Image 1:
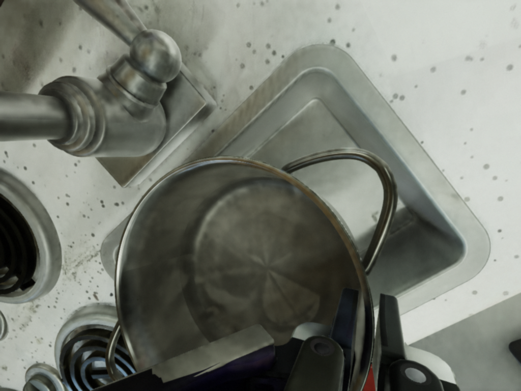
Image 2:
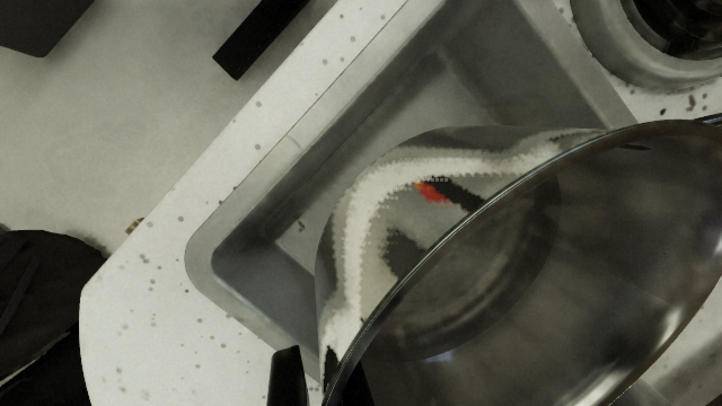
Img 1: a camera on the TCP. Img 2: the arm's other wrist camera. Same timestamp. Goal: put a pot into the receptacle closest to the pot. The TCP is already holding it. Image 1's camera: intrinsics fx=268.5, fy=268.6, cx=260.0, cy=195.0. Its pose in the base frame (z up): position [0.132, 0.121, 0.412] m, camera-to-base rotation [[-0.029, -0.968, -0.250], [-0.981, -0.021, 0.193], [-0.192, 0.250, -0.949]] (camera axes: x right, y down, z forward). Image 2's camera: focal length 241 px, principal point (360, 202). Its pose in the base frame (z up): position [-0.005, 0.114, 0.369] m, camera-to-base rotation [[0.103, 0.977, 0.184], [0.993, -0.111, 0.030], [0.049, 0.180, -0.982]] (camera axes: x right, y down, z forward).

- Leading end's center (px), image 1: (267, 268)
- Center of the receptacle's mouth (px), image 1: (265, 255)
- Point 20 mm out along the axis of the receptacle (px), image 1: (260, 269)
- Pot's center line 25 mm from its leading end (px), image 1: (251, 278)
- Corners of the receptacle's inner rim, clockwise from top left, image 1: (108, 256), (320, 57), (476, 254), (229, 387)
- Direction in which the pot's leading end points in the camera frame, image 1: [0.40, 0.00, 0.92]
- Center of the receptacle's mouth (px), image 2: (426, 222)
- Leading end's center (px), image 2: (431, 246)
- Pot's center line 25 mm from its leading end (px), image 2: (465, 280)
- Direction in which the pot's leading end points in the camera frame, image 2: [-0.28, -0.39, 0.88]
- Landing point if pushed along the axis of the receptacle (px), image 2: (417, 231)
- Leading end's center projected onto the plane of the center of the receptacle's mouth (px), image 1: (273, 250)
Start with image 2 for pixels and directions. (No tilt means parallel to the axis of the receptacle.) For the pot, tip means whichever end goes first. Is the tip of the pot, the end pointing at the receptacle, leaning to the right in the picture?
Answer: No
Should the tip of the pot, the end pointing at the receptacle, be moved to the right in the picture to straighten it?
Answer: Yes
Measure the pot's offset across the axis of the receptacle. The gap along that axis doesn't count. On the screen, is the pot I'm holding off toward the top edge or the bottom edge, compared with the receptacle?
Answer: bottom
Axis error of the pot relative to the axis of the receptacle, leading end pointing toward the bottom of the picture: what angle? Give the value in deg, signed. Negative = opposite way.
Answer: -12.8
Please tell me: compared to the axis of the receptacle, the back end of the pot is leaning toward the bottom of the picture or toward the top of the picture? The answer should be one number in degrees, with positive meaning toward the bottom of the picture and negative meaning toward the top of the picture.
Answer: 12.8
